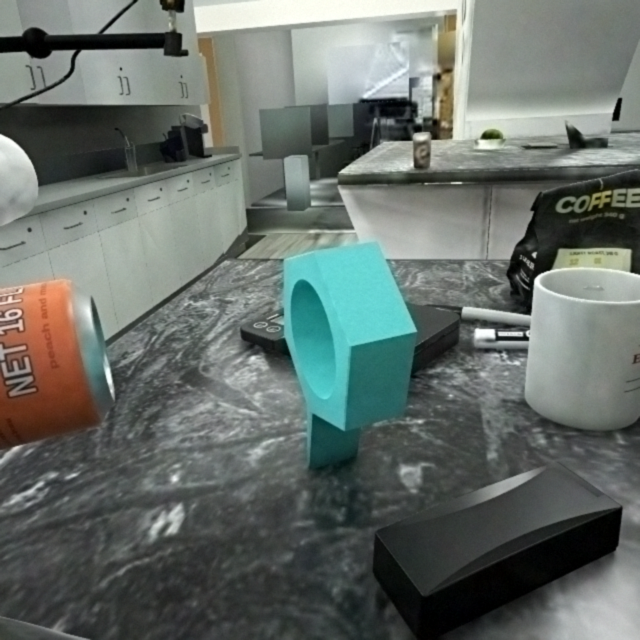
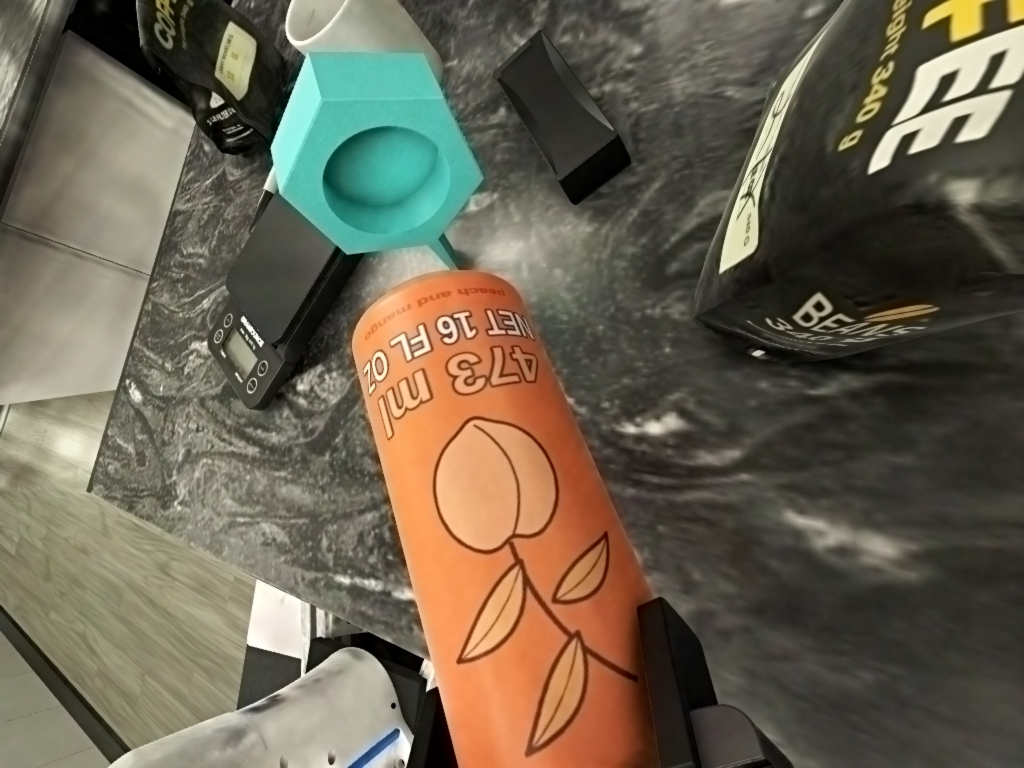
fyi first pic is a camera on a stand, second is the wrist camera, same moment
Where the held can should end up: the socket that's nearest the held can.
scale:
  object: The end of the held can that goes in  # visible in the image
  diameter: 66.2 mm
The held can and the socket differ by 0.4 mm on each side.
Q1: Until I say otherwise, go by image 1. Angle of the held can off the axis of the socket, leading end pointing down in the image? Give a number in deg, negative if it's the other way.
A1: -1

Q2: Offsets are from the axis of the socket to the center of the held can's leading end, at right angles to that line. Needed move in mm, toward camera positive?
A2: -21.6 mm

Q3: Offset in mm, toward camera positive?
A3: 21.6 mm
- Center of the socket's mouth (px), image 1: (311, 339)
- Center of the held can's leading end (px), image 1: (103, 348)
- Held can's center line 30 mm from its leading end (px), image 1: (29, 363)
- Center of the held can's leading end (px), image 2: (434, 312)
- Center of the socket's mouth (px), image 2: (389, 186)
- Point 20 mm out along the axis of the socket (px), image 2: (398, 212)
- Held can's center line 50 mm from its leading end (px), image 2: (475, 428)
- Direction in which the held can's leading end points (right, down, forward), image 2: [-0.34, -0.86, 0.37]
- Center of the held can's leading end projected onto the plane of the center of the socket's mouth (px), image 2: (375, 140)
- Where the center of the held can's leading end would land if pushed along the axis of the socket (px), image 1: (318, 307)

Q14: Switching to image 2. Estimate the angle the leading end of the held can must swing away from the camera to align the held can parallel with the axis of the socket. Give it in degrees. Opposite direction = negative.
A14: 2

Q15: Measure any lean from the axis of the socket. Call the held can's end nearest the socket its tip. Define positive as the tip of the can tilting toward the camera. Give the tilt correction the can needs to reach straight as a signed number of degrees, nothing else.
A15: -2
